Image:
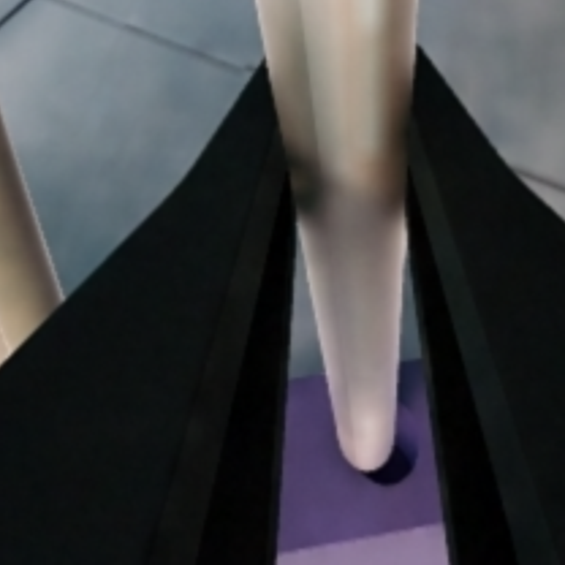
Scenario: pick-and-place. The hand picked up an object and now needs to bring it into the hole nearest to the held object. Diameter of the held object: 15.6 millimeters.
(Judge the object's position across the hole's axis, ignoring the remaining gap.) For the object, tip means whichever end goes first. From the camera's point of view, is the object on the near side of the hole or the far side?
The near side.
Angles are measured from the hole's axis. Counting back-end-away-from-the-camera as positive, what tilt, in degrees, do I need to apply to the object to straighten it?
14 degrees
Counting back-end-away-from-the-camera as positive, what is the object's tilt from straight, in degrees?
-14 degrees
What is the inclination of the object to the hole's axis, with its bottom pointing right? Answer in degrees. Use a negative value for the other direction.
+1
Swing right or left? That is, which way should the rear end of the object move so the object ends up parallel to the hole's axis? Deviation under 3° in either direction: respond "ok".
ok
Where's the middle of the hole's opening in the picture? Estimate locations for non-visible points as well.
(383, 438)
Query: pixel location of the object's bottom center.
(366, 431)
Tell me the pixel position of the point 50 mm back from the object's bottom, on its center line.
(363, 389)
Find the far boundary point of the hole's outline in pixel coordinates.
(385, 395)
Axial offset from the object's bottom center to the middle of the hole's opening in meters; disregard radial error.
0.0054 m
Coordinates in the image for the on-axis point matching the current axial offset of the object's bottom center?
(384, 428)
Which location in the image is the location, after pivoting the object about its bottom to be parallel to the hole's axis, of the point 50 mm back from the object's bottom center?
(370, 328)
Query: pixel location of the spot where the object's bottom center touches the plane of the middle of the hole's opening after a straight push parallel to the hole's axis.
(365, 441)
